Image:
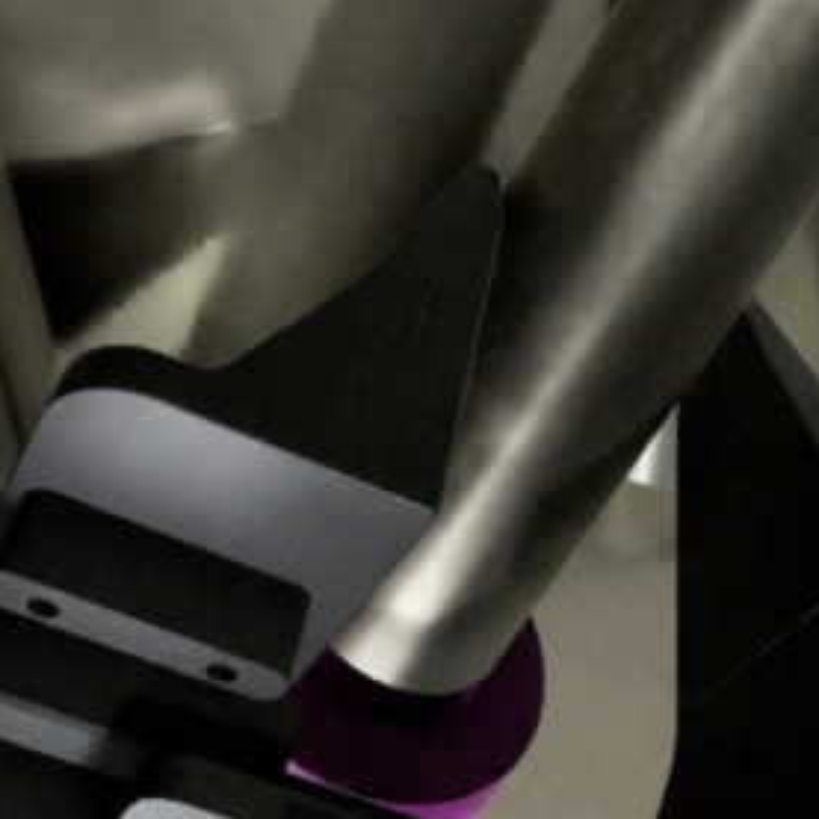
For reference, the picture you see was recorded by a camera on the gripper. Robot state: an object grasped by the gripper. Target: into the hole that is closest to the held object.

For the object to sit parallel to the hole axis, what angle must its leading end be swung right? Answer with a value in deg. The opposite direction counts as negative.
0

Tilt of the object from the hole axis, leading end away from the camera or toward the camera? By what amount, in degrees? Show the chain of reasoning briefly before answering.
If it were straight, the object would be seen about 47° from end-on
It's seen about 50° from end-on
Its back end leans 50 - 47 = 3° away from the camera, so its leading end points toward the camera
So: Toward, 3 deg

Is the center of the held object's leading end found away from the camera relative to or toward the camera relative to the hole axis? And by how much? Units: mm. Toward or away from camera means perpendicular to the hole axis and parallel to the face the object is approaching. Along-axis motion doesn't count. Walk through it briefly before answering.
Leading end at (396, 595), hole at (380, 617)
Gap along the axis ≈ 7.8 mm
Pushed straight in, it lands at (373, 630)
Its miss has a component of 14.9 px toward the camera
Scale that way ≈ 5.26 px/mm
Offset = 14.9 / 5.26 = 2.8 mm
So: Toward, 2.8 mm
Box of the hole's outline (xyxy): [269, 522, 484, 726]
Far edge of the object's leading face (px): (436, 531)
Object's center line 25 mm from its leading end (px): (478, 468)
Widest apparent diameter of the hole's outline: 236 px
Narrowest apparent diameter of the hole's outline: 178 px
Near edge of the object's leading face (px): (347, 671)
